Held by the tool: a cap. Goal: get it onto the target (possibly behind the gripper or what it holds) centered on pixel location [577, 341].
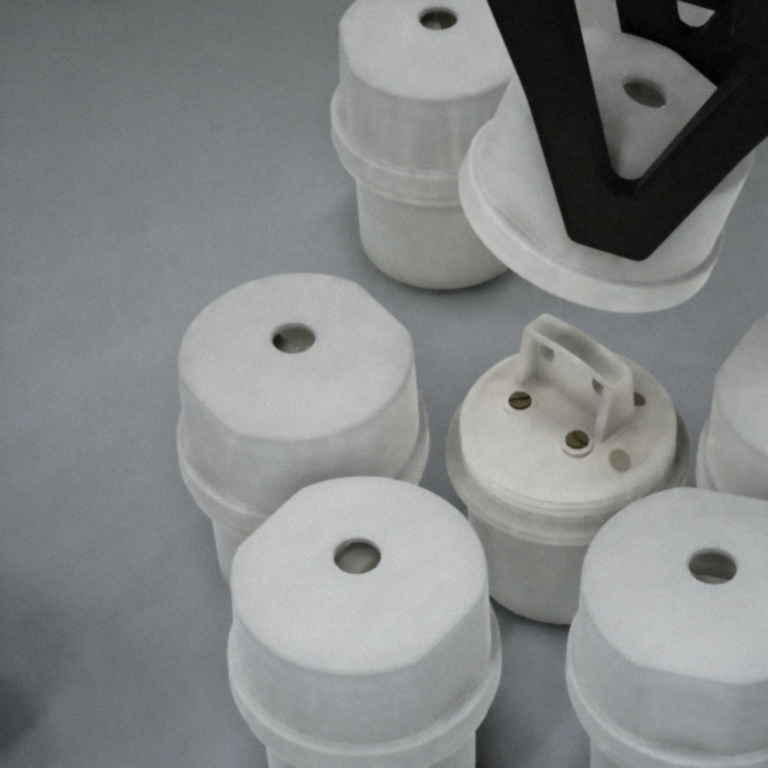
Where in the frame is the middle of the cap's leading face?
(586, 217)
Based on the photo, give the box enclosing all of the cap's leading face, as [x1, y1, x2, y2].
[457, 128, 712, 313]
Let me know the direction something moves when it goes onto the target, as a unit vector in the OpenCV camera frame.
[0.04, 0.70, 0.71]
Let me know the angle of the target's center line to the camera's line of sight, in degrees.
45°
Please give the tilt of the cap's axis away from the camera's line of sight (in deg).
53°
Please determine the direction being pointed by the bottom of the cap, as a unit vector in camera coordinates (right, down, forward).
[-0.29, 0.68, 0.67]
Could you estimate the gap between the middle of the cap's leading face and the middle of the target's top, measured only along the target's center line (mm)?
26.8 mm
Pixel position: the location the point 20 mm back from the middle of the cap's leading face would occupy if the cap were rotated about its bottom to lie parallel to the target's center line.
(588, 135)
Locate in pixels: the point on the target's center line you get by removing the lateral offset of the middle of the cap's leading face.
(580, 238)
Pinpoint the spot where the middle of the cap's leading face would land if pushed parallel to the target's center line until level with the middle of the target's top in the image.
(583, 320)
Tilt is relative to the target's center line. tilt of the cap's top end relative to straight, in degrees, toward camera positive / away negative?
-3°
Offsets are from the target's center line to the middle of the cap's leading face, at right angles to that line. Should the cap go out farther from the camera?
No
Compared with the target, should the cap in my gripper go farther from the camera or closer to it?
It should go closer to the camera.
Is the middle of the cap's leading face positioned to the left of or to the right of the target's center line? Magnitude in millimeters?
Right, 1.0 mm
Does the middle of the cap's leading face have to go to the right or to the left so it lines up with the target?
Left
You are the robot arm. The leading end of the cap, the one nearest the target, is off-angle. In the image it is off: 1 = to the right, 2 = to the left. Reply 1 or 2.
2
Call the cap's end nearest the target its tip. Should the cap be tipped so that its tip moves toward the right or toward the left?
Its tip should move toward the right.
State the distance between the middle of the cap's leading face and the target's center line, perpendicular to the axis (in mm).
6.0 mm
